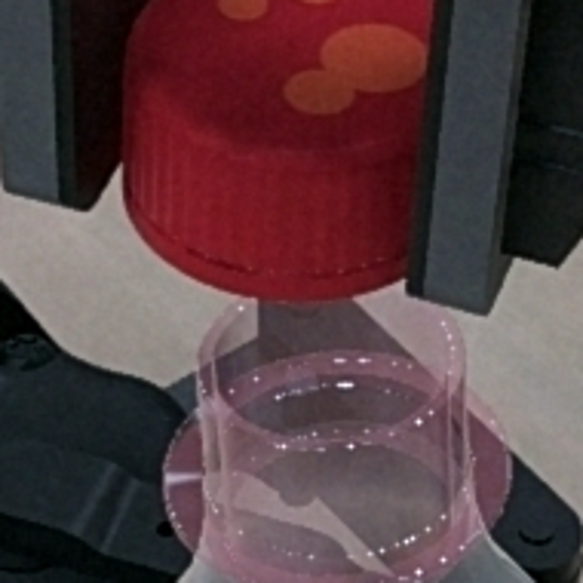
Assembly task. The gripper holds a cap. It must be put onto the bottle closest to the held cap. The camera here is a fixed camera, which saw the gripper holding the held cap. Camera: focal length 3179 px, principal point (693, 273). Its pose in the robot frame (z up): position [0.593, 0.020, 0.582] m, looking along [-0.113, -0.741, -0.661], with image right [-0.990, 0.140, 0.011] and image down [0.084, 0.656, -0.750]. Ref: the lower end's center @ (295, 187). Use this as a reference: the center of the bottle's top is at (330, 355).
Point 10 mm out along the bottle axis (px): (323, 273)
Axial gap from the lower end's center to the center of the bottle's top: 24.1 mm
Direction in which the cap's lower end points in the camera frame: [-0.11, 0.73, 0.67]
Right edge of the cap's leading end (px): (465, 185)
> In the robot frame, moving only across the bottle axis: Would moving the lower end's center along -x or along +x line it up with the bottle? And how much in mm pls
1.8 mm -x
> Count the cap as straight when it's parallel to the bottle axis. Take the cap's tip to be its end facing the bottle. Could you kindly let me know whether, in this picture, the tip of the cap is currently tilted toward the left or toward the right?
The tip is tilted toward the left.
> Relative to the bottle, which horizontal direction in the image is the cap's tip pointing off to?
Left
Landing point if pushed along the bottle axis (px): (314, 391)
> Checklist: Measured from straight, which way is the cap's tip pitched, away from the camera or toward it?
The tip is pitched 2° away from the camera.
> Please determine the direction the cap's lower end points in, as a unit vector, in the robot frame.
[0.10, -0.03, -0.99]
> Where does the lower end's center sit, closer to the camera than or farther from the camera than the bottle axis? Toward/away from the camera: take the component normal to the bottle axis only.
Closer
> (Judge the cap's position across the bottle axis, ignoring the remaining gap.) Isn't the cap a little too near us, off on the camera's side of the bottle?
Yes
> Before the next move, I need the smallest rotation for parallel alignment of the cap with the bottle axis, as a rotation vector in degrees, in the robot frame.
[2, 6, 0]
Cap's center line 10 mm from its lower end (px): (298, 98)
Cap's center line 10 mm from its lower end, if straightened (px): (286, 96)
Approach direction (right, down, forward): [-0.01, 0.75, 0.66]
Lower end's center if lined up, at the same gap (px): (313, 152)
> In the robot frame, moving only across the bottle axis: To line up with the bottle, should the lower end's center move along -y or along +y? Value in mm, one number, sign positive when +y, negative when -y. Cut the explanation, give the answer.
-4.6
